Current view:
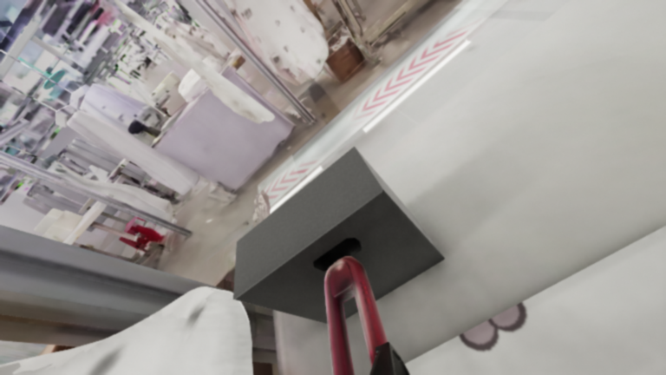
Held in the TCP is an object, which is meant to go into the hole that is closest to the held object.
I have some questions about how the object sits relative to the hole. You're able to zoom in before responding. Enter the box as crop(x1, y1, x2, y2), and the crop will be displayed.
crop(260, 155, 480, 375)
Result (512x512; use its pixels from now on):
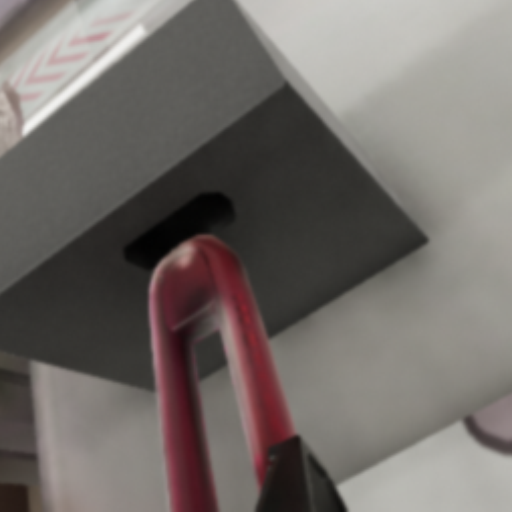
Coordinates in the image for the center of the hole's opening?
(181, 233)
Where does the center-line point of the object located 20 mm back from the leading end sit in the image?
(208, 349)
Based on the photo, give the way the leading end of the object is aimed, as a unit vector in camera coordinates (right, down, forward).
[-0.13, -0.57, 0.81]
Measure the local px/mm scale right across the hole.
5.1
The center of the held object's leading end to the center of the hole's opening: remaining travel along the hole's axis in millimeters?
3.8 mm
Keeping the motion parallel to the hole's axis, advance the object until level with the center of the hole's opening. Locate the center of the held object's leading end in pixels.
(183, 231)
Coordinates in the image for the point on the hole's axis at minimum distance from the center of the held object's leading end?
(187, 249)
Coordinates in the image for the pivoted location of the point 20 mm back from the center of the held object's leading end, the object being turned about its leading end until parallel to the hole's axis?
(223, 350)
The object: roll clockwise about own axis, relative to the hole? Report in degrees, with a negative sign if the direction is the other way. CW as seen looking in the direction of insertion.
-1
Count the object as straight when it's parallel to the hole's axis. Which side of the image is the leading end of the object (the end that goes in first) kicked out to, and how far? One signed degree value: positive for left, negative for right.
-6°
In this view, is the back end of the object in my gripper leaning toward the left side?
Yes
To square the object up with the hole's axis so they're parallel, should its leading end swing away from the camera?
no
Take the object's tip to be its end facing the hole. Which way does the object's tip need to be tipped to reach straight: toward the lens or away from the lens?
Toward the lens, by 6°.
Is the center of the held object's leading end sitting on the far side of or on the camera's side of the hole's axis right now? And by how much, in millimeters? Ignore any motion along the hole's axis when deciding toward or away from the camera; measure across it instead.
0.2 mm to the camera's side
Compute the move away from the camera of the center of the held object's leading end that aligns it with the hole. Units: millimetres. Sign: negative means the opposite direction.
0.2
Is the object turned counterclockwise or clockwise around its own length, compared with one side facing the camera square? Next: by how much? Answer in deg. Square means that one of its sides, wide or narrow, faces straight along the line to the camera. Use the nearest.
32° counterclockwise
